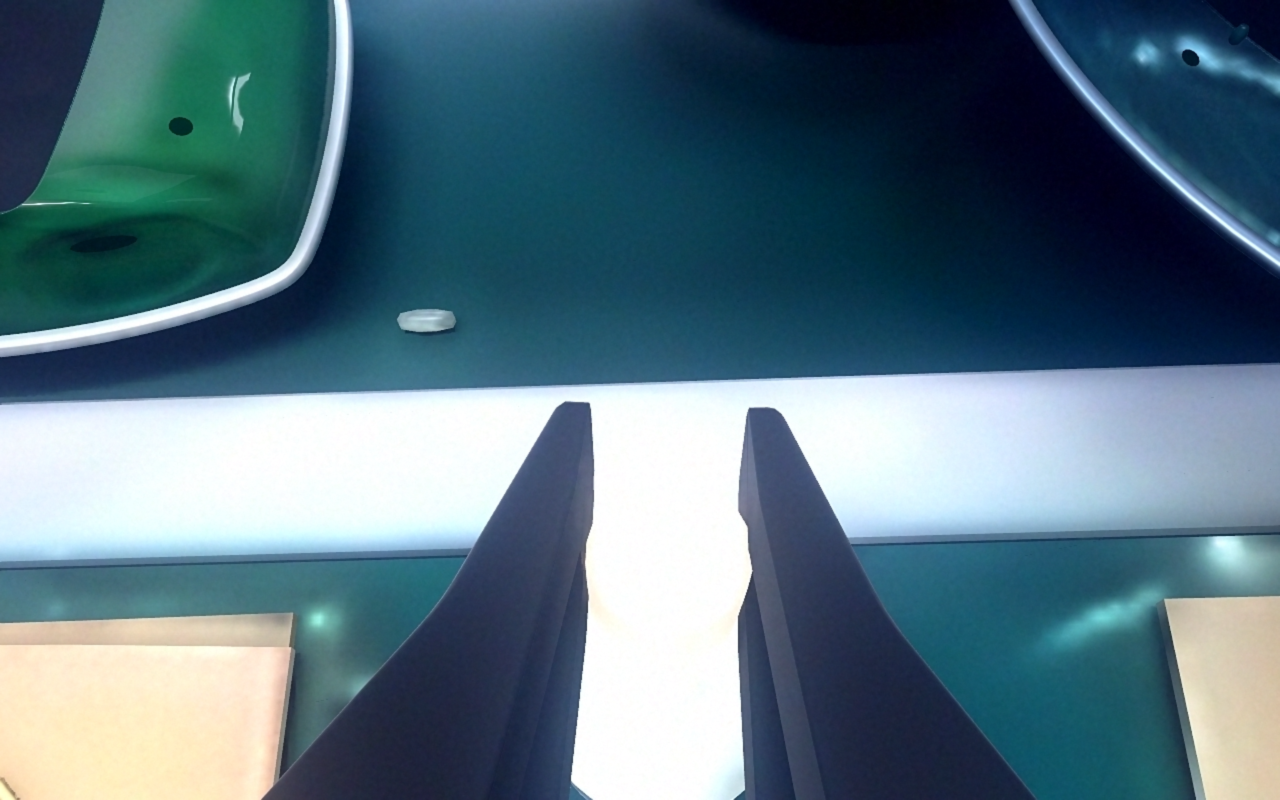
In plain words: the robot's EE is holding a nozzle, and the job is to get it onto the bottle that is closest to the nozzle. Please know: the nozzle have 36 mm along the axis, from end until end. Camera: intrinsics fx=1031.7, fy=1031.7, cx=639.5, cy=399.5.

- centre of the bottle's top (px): (664, 640)
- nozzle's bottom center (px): (664, 594)
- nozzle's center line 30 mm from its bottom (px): (664, 516)
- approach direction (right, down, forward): [0.02, 0.43, 0.90]
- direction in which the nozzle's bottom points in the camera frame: [0.02, 0.40, 0.92]
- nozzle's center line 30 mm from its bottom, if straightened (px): (663, 502)
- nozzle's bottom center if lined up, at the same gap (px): (663, 563)
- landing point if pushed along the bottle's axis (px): (665, 665)
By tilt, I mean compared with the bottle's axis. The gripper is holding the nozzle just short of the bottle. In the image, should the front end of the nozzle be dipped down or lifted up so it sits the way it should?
down
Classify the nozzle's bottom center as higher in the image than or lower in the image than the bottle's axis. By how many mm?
lower, 3.6 mm
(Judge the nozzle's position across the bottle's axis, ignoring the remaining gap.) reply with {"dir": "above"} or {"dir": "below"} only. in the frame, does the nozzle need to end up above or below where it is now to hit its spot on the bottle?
{"dir": "above"}
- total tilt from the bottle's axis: 2.5°
